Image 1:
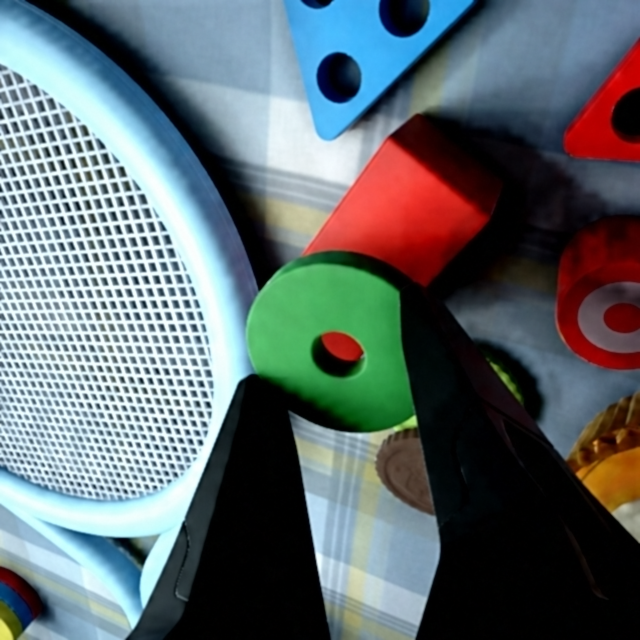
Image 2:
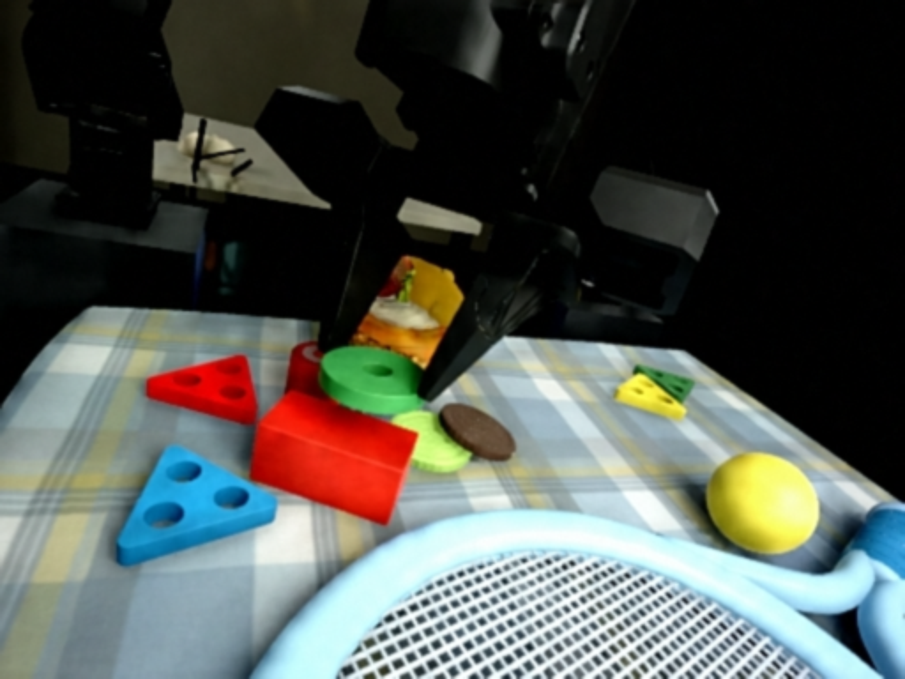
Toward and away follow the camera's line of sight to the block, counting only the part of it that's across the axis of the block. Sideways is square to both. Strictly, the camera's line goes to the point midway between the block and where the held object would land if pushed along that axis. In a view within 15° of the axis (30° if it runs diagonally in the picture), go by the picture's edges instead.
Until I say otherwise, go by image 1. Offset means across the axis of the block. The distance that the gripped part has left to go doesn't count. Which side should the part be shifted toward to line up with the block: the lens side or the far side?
the lens side
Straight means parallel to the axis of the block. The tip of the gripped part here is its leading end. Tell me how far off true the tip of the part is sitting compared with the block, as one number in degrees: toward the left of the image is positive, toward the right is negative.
4°
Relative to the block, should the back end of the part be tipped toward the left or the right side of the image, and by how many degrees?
Toward the left side, 4 degrees
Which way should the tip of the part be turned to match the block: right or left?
Right
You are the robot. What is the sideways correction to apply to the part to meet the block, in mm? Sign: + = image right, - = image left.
-6.1 mm
